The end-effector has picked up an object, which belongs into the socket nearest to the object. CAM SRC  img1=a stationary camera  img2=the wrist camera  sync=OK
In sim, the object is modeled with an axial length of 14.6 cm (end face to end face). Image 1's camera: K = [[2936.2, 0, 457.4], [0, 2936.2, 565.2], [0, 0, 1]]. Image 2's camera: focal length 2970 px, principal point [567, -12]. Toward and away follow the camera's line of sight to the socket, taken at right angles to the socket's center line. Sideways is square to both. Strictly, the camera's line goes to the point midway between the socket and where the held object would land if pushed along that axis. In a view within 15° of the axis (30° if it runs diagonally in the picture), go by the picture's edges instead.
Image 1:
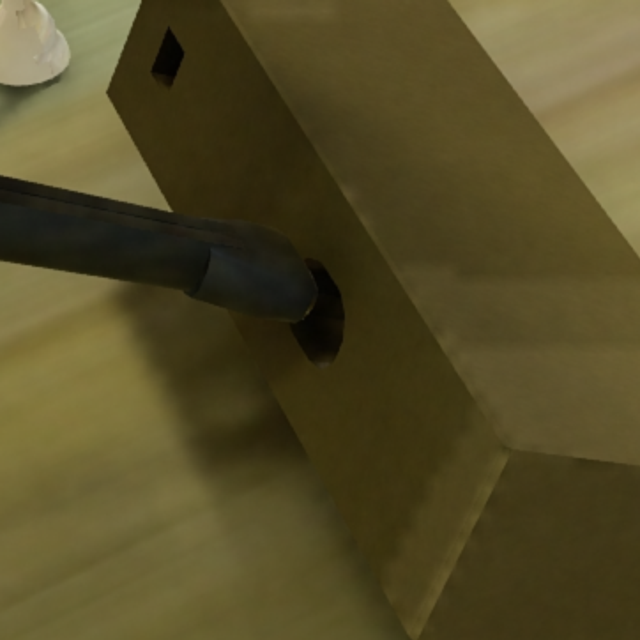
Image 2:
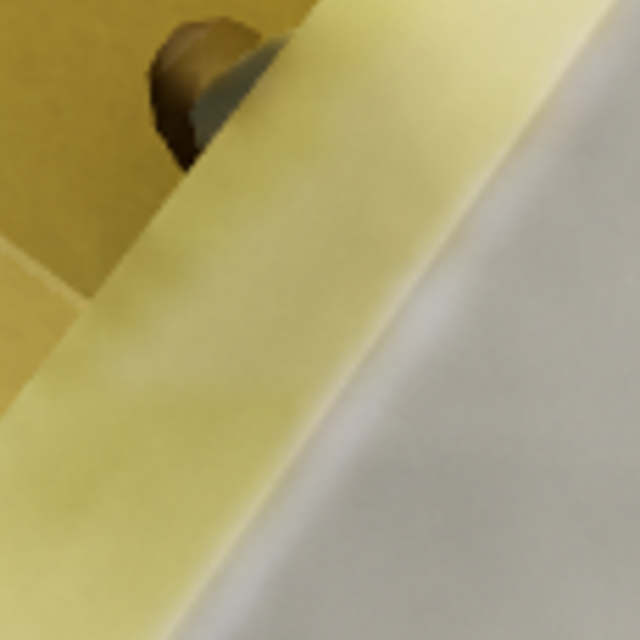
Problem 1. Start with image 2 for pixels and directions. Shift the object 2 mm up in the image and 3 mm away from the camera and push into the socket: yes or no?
Yes. It's already straight, so go ahead.
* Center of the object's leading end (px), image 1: [299, 277]
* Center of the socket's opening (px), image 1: [315, 311]
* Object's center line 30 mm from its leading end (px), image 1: [41, 231]
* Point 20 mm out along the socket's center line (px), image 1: [146, 285]
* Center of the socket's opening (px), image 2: [289, 151]
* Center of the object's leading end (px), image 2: [308, 194]
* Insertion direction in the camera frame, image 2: [-0.53, 0.40, 0.75]
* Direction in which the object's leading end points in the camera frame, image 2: [-0.52, 0.39, 0.76]
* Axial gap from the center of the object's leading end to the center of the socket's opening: 3 mm
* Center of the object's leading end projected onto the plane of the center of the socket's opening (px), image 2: [277, 216]
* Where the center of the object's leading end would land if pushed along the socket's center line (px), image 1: [322, 281]
